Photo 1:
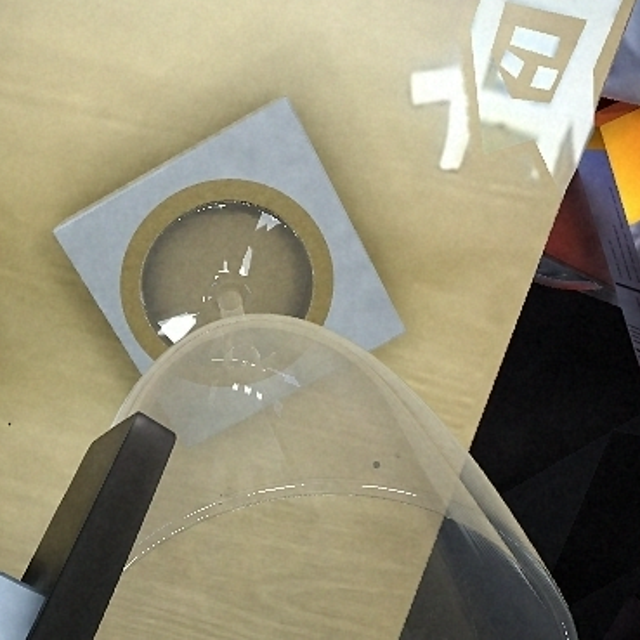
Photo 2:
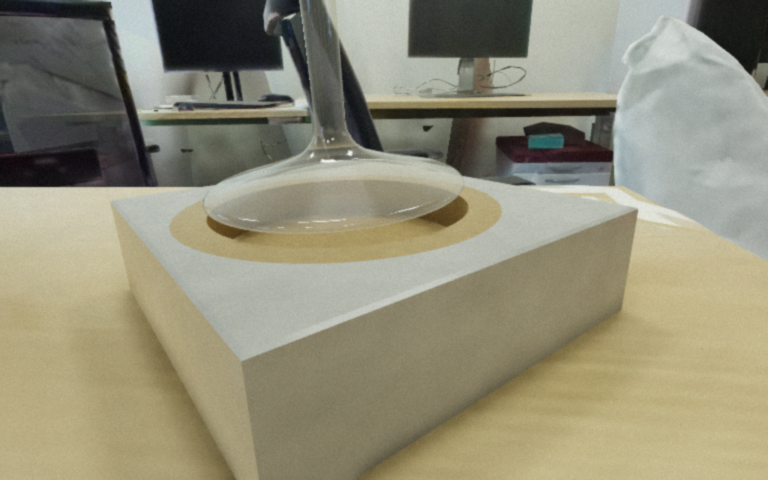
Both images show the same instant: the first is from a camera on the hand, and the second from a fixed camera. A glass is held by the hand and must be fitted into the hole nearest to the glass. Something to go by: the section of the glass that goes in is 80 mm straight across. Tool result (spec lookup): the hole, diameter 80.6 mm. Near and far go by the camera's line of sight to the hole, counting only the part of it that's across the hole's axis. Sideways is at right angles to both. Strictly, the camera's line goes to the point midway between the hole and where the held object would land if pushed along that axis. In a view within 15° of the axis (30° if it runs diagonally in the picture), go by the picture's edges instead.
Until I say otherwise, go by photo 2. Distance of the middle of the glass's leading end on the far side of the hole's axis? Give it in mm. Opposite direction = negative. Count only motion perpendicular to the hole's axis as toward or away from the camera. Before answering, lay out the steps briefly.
Photo 2: leading end at [336, 187], hole at [340, 204]
Photo 1: leading end at [226, 287], hole at [227, 286]
Let g be the gap along the axis, d the offset away from photo 2's camera, and s the offset to the right in photo 2
s ≈ -0.9 mm
In photo 2 it looks 5.5 mm out along the axis: 0.97 g + 0.25 d = 5.5
In photo 1 it looks 0.2 mm out along the axis: 0.27 g - 0.87 d + 0.42 s = 0.2
Solving: g = 5.4 mm, d = 1.0 mm
=> 1.0

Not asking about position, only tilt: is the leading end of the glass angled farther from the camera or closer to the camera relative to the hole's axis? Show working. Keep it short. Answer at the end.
Leading end at [336, 187]
50 mm back along its center line: [318, 11]
If it were straight, that would be at [326, 13]
The difference has a component of 1.8 px closer to the camera
At about 0.59 px/mm, that's 1.8 / 0.59 = 3.1 mm
Its rear end leans asin(3.1 / 50) = 4° that way, so its leading end points farther from the camera
=> farther
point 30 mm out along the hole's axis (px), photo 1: [235, 304]
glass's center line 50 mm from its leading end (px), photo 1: [235, 327]
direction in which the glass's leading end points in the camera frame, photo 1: [0.00, -0.27, 0.96]
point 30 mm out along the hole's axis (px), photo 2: [334, 107]
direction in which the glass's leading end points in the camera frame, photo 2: [0.06, 0.92, 0.39]
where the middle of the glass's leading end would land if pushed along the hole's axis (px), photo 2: [337, 204]
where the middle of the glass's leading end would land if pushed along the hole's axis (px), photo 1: [225, 284]

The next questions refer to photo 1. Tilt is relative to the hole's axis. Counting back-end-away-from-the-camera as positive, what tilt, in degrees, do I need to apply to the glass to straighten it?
-2 degrees
